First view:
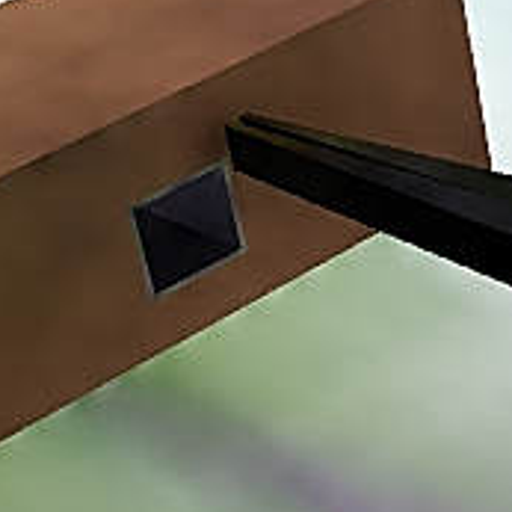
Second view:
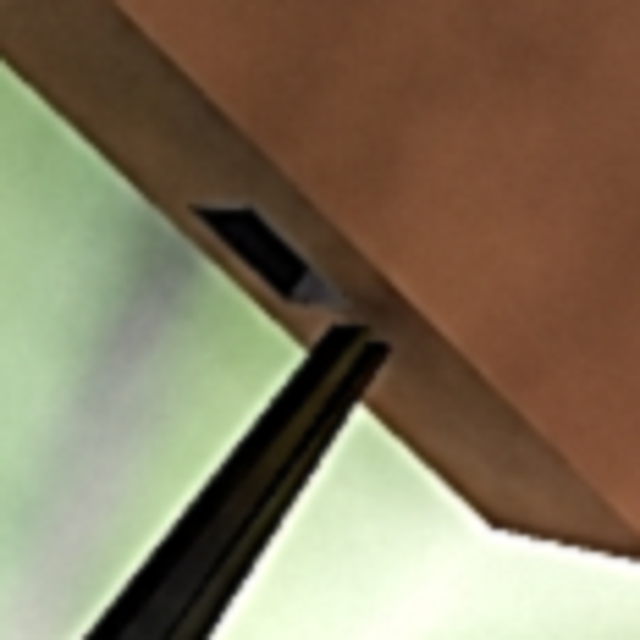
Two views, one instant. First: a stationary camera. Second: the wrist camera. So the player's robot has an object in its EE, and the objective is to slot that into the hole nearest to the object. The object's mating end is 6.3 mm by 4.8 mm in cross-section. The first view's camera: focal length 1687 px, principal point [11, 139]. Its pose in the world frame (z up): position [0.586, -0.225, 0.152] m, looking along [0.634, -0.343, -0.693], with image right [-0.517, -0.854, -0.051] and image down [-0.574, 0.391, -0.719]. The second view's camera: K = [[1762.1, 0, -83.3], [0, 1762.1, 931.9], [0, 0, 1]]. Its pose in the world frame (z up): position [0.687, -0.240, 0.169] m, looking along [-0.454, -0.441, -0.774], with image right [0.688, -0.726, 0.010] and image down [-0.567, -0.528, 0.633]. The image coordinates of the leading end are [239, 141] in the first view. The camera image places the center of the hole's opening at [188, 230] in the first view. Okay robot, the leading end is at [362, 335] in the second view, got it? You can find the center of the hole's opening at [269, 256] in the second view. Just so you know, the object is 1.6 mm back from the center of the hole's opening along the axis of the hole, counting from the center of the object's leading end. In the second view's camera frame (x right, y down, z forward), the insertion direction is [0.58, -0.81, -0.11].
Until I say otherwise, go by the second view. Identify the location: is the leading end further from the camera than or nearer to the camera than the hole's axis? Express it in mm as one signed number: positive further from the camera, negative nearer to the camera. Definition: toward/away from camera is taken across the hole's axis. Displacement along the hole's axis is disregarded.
-3.2
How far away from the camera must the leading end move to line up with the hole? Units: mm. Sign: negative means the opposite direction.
3.2
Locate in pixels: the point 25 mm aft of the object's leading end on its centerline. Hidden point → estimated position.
[163, 616]
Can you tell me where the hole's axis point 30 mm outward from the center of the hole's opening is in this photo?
[37, 586]
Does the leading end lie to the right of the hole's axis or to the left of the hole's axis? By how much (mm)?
right, 9.0 mm
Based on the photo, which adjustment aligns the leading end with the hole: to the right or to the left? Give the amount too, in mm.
left, 9.0 mm
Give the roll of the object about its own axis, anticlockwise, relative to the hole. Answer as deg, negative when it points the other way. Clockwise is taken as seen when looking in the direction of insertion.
0
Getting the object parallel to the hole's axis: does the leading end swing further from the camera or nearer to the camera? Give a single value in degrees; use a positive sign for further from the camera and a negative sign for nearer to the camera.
1
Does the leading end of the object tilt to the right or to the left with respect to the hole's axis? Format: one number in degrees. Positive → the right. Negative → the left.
0
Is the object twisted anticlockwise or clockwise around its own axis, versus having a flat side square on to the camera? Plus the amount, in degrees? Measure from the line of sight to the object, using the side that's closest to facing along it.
Hard to tell from this view: probably between 37 deg clockwise and 6 deg clockwise. I'd look again from closer, or from another side.
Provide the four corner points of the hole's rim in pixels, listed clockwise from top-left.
[194, 211], [251, 208], [347, 302], [286, 300]
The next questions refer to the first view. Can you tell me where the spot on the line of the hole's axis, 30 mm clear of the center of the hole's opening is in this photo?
[406, 319]
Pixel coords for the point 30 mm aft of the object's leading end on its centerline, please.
[472, 215]
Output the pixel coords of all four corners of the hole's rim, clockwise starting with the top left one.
[132, 210], [221, 165], [241, 248], [154, 295]
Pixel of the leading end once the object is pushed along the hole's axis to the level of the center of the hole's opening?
[229, 138]
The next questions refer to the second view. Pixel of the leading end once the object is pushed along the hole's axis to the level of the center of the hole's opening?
[376, 316]
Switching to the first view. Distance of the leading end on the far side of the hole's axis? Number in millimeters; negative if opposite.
0.8
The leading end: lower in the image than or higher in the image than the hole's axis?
higher
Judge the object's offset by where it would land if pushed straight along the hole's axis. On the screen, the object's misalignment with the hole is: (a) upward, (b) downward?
(a) upward
